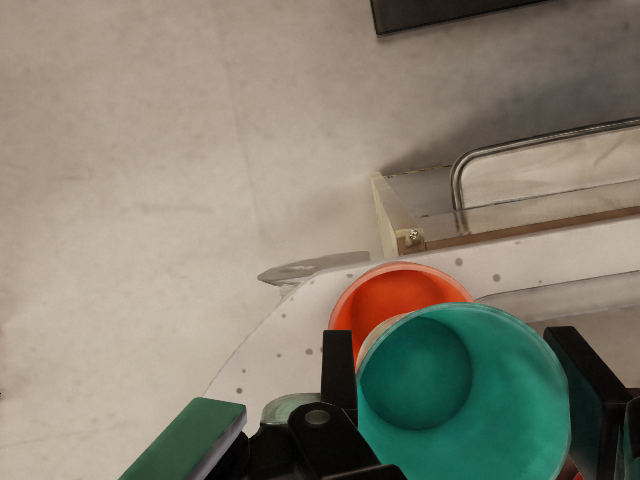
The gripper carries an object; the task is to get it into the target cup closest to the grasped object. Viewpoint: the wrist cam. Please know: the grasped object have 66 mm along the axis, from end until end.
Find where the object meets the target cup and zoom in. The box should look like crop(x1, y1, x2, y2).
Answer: crop(220, 150, 550, 480)
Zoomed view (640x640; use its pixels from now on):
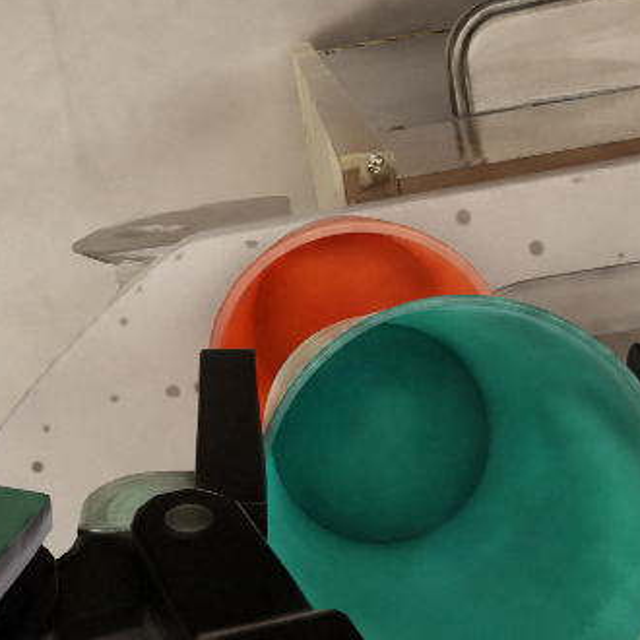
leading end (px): [377, 430]
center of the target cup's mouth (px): [360, 371]
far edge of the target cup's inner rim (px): [393, 502]
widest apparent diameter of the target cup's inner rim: 285 px
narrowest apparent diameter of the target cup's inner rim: 272 px
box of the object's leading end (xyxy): [262, 315, 492, 547]
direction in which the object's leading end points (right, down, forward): [-0.02, 0.05, 1.00]
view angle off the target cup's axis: 17.6°
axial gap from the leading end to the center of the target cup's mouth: 41 mm
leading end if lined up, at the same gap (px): [379, 447]
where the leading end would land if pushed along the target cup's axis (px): [358, 357]
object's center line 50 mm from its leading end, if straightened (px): [413, 569]

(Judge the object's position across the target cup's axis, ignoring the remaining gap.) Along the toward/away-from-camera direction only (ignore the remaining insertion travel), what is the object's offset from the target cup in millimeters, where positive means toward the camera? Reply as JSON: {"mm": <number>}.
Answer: {"mm": 3}

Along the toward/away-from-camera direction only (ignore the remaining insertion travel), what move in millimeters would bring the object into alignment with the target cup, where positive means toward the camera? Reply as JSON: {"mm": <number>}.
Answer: {"mm": -3}

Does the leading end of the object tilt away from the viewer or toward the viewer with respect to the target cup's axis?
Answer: away

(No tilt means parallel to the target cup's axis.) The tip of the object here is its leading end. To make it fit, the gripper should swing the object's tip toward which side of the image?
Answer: Right

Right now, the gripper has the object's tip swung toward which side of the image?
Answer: Left
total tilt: 12.4°
